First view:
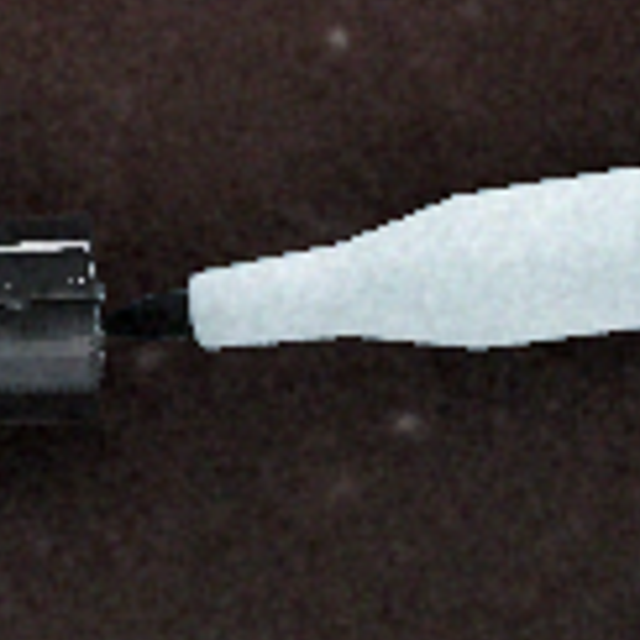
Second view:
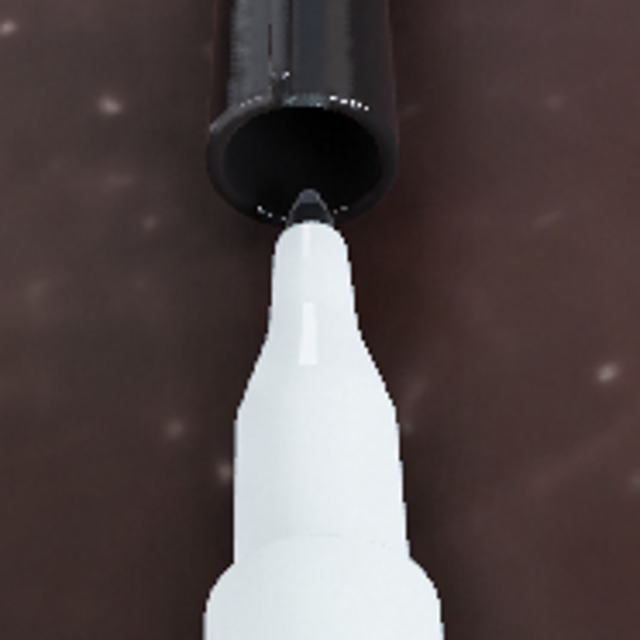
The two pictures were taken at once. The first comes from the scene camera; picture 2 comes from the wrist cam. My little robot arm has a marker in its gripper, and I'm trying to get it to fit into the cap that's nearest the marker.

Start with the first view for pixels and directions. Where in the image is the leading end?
[100, 325]
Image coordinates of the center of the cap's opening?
[98, 316]
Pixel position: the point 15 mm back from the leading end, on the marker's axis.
[374, 285]
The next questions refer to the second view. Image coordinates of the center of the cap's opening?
[302, 166]
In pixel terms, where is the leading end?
[308, 193]
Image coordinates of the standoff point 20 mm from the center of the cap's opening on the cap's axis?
[304, 443]
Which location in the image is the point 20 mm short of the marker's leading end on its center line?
[316, 422]
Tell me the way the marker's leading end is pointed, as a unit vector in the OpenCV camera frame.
[-0.04, -0.70, 0.72]
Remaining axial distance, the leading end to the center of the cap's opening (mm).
0.1 mm
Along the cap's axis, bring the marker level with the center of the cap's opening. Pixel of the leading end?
[308, 192]
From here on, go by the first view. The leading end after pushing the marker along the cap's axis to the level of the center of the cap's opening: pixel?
[99, 325]
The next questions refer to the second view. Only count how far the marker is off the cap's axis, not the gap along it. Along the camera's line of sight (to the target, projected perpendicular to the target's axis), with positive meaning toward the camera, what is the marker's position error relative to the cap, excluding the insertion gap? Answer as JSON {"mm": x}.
{"mm": -2.2}
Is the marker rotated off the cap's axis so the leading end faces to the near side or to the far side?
Far side
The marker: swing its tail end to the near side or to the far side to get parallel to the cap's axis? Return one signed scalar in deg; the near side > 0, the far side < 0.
-11
